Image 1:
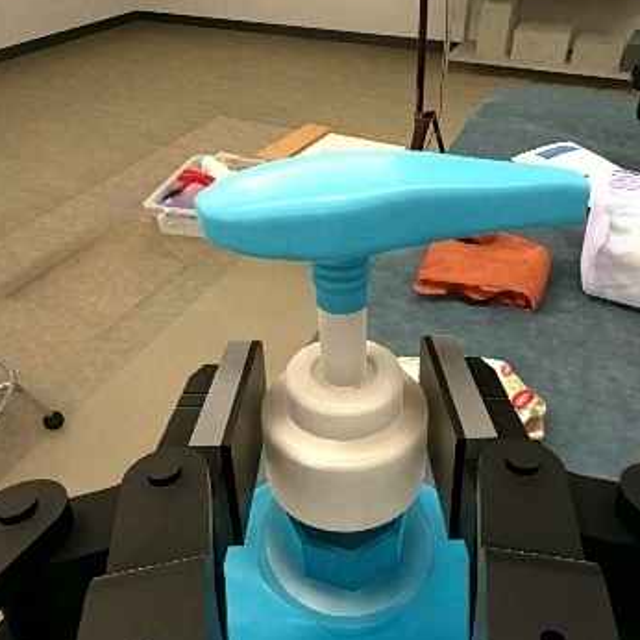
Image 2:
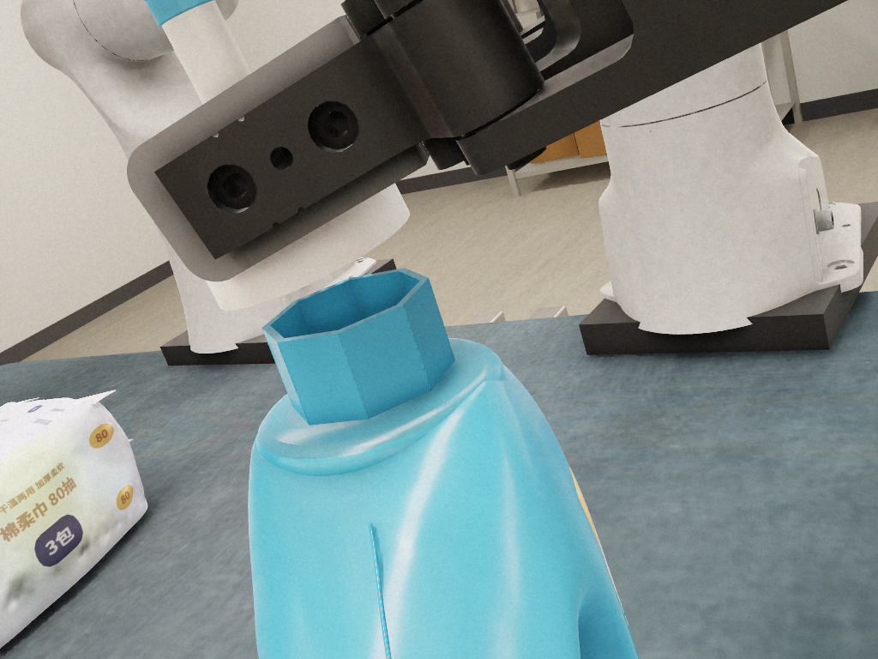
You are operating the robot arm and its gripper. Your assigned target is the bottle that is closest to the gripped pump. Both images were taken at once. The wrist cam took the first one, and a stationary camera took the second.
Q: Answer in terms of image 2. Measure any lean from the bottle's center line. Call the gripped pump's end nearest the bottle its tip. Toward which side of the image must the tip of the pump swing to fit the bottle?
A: Left
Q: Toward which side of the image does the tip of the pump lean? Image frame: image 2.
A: Right
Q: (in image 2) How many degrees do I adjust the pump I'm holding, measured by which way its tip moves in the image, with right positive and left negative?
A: -7°
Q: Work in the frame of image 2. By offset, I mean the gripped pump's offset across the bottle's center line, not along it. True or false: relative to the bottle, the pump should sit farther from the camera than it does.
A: False
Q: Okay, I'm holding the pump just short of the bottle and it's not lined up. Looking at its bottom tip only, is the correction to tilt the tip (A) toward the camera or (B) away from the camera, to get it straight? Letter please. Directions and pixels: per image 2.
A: B
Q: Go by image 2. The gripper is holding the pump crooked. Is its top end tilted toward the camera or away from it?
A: away
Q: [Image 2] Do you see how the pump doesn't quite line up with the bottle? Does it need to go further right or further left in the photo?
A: It needs to go further right.
